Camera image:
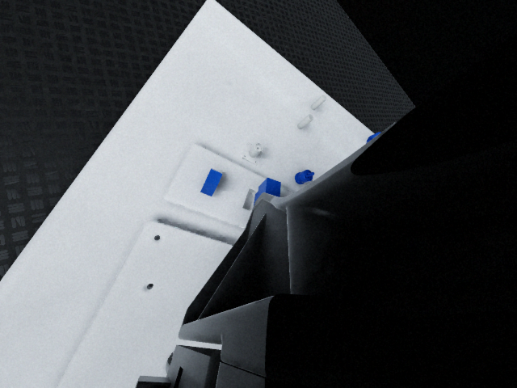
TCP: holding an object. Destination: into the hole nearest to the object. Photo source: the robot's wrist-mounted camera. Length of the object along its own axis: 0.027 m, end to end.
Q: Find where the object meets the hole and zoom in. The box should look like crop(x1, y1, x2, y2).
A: crop(220, 140, 320, 240)
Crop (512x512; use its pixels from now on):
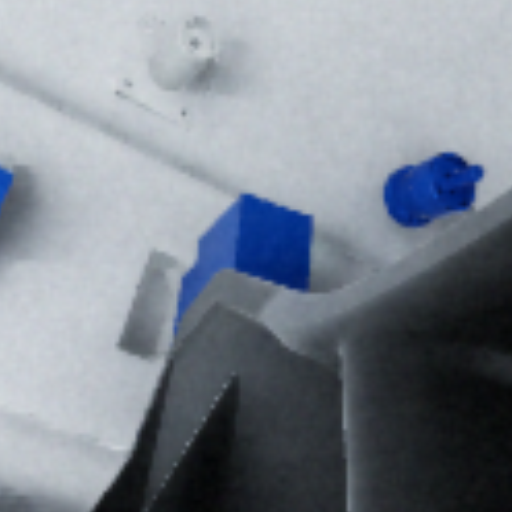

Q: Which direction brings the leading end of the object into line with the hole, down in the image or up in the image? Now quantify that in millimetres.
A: up, 5.0 mm

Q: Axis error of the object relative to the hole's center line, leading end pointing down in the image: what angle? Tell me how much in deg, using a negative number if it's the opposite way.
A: 13

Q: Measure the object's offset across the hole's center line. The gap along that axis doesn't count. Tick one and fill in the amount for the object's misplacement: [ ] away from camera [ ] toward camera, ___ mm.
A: Away from camera, 3.4 mm

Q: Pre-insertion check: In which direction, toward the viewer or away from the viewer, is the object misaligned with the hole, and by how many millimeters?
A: Away from the viewer, 3.4 mm

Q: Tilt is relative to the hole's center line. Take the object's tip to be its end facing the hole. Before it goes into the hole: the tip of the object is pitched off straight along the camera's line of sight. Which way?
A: Toward the lens

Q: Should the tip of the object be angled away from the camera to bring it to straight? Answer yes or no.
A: yes
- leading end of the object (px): (197,328)
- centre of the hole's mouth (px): (161,307)
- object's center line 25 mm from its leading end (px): (267,272)
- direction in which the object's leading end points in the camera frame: [-0.39, 0.37, 0.84]
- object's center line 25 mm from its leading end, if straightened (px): (270,311)
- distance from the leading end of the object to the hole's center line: 6.0 mm
